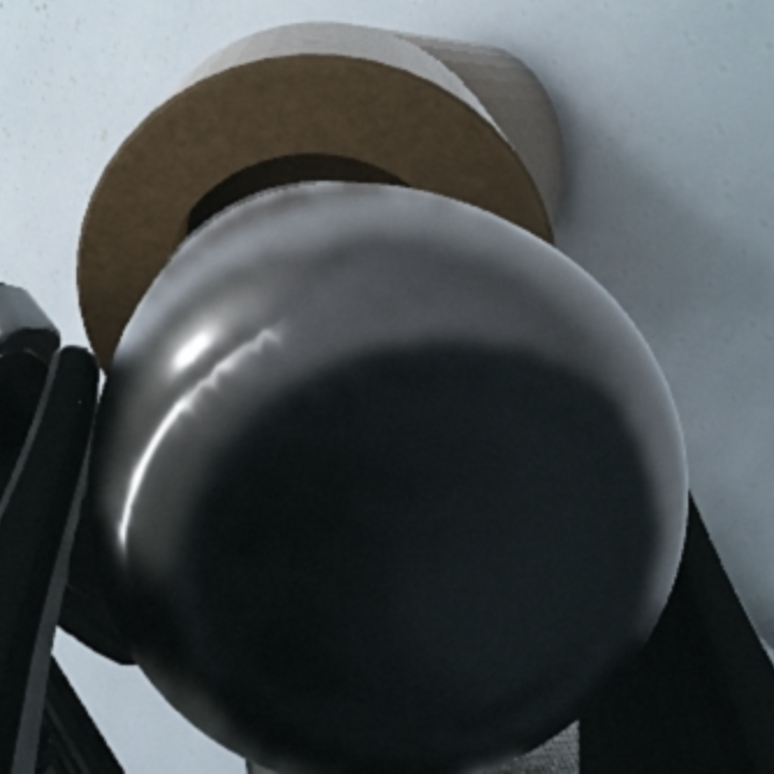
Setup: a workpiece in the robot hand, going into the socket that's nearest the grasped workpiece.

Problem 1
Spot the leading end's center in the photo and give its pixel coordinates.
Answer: (320, 368)

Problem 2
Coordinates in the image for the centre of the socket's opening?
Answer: (312, 303)

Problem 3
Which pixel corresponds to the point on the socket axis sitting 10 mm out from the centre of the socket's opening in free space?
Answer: (311, 321)

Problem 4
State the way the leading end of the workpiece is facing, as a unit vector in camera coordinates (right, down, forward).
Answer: [-0.10, -0.24, 0.97]

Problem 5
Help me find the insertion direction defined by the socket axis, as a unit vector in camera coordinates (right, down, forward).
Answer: [0.06, -0.44, 0.89]

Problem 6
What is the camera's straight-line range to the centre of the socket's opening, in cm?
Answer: 20.6 cm

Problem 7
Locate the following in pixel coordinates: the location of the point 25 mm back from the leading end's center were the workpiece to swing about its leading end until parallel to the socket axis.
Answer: (316, 444)

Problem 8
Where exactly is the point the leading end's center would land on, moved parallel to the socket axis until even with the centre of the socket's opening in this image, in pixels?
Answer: (324, 267)

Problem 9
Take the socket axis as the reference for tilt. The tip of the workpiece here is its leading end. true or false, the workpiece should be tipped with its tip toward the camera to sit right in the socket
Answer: true

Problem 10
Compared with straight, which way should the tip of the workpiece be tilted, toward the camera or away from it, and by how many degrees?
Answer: Toward the camera, 13°

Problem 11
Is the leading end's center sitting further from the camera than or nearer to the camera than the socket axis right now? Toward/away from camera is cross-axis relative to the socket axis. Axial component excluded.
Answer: nearer

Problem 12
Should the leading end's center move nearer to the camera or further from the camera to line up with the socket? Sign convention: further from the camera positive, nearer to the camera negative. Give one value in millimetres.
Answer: 9.9

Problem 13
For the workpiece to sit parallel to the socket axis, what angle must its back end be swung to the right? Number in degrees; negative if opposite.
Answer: -9

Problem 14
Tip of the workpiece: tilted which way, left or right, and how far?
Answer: 9° to the left
